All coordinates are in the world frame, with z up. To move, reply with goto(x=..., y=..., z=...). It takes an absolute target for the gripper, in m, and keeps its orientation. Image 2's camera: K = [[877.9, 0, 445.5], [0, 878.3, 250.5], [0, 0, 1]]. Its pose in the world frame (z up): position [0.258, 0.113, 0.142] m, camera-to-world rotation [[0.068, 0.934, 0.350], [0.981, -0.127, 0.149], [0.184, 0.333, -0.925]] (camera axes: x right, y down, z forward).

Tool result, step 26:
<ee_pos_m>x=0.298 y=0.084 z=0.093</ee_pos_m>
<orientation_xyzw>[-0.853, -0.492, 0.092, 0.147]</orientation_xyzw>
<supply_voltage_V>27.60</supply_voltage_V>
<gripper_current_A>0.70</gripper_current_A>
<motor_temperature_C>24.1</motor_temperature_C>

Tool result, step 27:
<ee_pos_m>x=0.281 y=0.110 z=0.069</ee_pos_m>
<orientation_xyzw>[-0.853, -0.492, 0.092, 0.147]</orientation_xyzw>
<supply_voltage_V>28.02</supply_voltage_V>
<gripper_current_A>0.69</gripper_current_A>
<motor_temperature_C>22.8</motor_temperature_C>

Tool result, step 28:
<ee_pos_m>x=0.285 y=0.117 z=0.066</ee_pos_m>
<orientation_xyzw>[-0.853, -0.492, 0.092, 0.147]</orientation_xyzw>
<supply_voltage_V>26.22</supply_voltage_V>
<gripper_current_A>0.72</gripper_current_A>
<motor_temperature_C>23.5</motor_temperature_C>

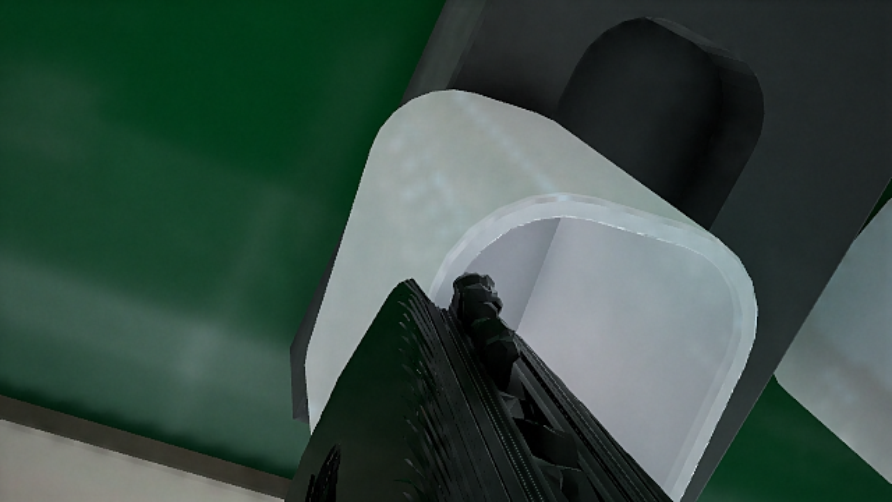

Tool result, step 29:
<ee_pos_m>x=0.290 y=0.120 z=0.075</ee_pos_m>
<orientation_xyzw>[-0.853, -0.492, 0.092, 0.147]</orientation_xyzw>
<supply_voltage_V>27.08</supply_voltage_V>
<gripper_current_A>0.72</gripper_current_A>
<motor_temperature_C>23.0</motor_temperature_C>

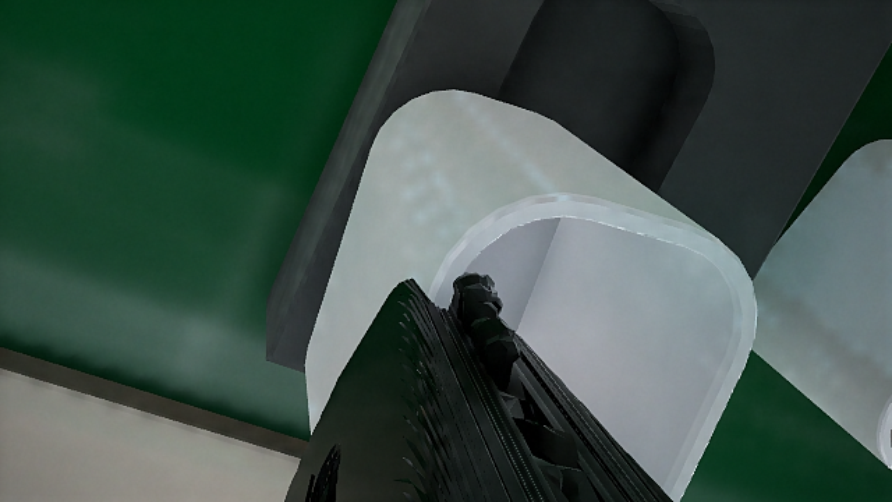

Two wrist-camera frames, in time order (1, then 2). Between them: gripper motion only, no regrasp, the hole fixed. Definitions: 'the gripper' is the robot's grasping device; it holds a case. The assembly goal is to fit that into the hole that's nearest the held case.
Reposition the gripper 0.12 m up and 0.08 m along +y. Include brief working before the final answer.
Now at x=0.290 y=0.120 z=0.075
Move by x=0.000 y=0.080 z=0.120
x: 0.290 + 0.000 = 0.290
y: 0.120 + 0.080 = 0.200
z: 0.075 + 0.120 = 0.195
Final answer: goto(x=0.290, y=0.200, z=0.195)
